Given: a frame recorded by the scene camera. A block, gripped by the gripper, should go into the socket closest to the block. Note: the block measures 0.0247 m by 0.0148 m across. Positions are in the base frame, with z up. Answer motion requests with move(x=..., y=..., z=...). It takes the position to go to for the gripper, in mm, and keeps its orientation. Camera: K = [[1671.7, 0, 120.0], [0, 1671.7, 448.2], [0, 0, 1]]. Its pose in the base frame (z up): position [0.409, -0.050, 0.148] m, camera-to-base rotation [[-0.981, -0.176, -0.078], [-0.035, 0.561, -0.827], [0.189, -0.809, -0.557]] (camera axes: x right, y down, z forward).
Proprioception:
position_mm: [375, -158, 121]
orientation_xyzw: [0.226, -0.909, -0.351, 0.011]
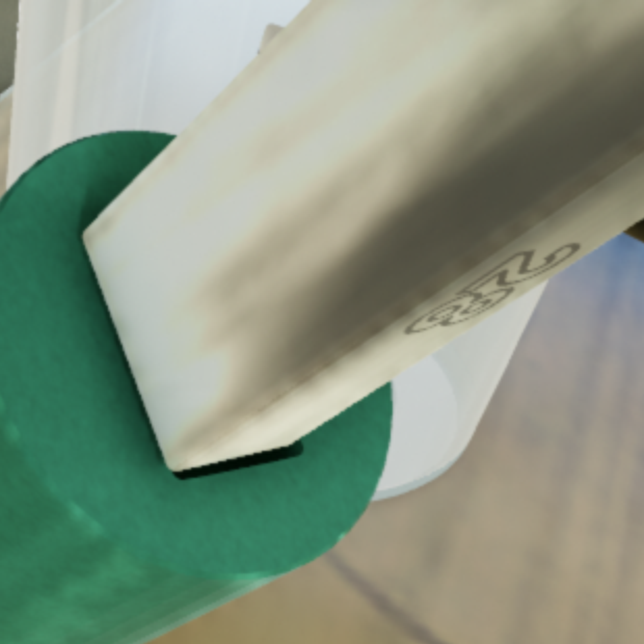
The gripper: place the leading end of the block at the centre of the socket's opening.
move(x=373, y=-160, z=120)
